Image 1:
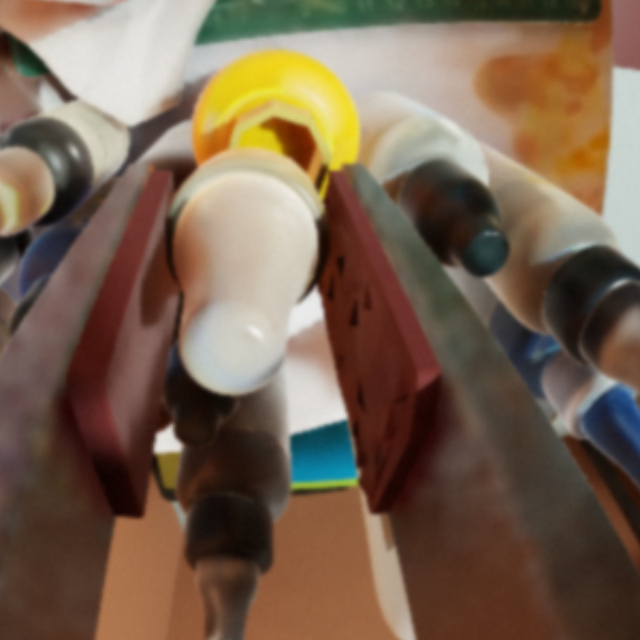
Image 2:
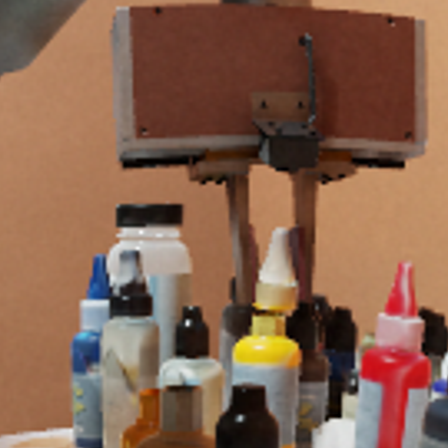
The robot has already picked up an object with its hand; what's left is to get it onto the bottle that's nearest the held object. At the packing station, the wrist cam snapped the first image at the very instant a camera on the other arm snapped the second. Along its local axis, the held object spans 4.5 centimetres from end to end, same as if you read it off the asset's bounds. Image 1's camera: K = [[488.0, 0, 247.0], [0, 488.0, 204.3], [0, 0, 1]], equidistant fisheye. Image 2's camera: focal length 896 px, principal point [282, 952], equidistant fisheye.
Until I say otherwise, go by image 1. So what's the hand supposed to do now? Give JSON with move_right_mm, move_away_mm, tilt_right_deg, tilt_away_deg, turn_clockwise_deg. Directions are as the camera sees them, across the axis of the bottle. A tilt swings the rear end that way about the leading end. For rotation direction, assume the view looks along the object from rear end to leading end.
{"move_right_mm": 4.2, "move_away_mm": -8.3, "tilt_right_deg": 0, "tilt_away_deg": 9, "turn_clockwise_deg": 0}
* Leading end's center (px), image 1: [249, 218]
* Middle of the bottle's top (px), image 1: [277, 161]
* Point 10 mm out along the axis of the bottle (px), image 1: [278, 178]
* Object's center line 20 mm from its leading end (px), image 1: [244, 252]
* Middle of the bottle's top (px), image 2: [269, 315]
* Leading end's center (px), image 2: [274, 306]
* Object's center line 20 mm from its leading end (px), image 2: [277, 272]
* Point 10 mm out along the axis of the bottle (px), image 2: [270, 298]
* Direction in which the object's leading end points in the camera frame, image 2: [-0.09, 0.55, 0.83]
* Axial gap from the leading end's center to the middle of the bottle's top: 4.7 mm
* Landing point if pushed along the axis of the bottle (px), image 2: [273, 314]
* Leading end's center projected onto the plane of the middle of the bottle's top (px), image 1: [250, 208]
